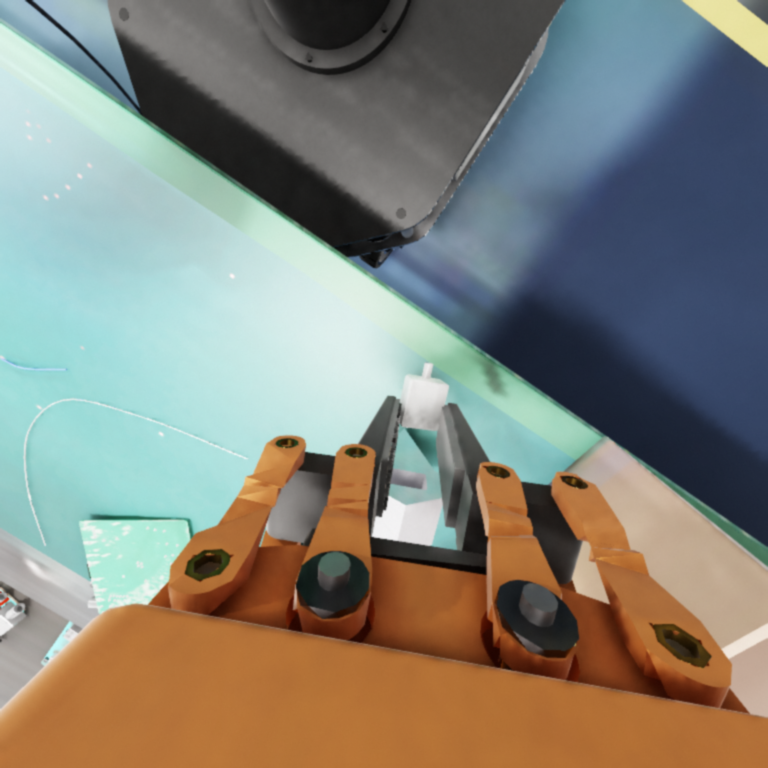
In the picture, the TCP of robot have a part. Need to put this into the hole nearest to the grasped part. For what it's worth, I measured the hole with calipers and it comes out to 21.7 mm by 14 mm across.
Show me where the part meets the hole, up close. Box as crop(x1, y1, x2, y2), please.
crop(320, 350, 510, 540)
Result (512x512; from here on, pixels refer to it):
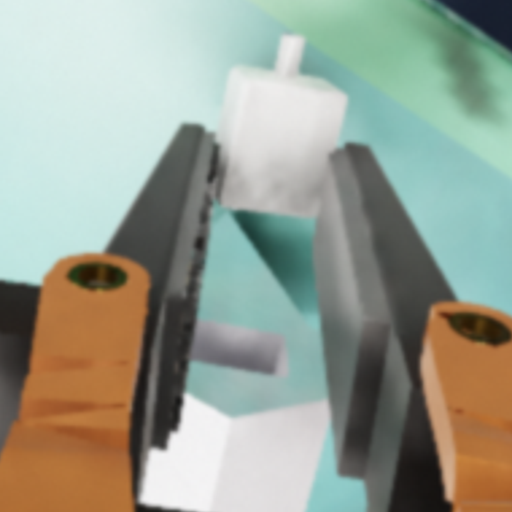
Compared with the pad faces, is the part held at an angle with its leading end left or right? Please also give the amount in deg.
Left, 6°
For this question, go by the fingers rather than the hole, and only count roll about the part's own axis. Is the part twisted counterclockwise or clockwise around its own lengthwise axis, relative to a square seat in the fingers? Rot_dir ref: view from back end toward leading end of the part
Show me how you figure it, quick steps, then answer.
Across its leading end, its midline runs from (209, 196) to (309, 209)
Square in the fingers, that would run from (208, 191) to (312, 214)
So it's rolled about 16° counterclockwise
Answer: Counterclockwise
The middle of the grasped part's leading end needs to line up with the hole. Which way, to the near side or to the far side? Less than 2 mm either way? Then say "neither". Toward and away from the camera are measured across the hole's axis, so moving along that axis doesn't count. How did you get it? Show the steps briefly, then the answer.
Leading end at (260, 203), hole at (229, 345)
Gap along the axis ≈ 27.6 mm
Pushed straight in, it lands at (230, 336)
Its miss has a component of 8.9 px to the far side
Scale that way ≈ 2.94 px/mm
Offset = 8.9 / 2.94 = 3.0 mm
Answer: Near side
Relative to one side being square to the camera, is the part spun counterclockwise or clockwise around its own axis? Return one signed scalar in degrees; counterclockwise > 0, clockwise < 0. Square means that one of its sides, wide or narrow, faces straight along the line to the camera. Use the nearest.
20
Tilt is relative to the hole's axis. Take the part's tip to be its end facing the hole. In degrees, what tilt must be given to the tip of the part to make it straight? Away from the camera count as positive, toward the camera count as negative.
+5°
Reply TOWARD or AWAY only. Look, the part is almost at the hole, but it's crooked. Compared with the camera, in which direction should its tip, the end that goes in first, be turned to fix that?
AWAY
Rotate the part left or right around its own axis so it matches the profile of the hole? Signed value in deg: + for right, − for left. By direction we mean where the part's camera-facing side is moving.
-13
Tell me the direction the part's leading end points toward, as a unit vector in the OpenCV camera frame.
[-0.20, 0.96, 0.22]
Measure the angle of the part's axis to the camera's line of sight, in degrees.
72°
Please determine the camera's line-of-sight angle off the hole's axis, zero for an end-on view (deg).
58°
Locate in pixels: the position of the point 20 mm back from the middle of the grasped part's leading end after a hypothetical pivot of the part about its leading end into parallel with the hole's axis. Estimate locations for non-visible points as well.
(283, 97)
